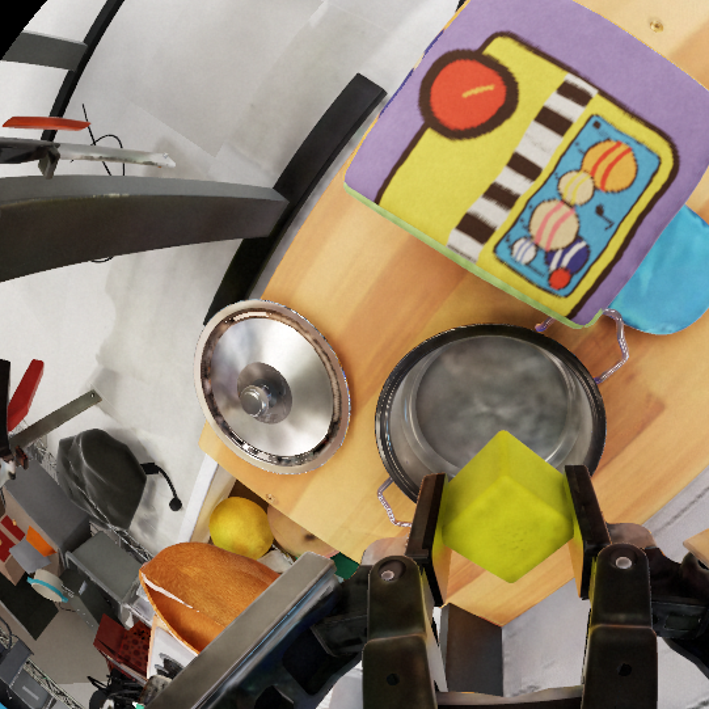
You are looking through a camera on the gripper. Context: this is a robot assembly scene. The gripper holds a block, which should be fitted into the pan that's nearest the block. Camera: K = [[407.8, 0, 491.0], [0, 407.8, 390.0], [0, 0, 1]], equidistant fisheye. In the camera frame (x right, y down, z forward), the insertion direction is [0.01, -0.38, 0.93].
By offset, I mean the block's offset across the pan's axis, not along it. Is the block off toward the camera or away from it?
toward

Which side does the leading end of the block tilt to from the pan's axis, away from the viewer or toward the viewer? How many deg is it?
Away, 1°

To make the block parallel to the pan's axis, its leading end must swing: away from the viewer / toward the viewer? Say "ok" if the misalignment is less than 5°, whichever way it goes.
ok
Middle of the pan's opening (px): [490, 440]
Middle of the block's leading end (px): [506, 480]
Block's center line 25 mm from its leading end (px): [508, 529]
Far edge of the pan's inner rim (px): [491, 526]
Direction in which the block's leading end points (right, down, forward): [0.01, -0.36, 0.93]
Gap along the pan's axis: 39.7 mm
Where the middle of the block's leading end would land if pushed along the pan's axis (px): [504, 426]
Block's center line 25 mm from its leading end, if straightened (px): [508, 530]
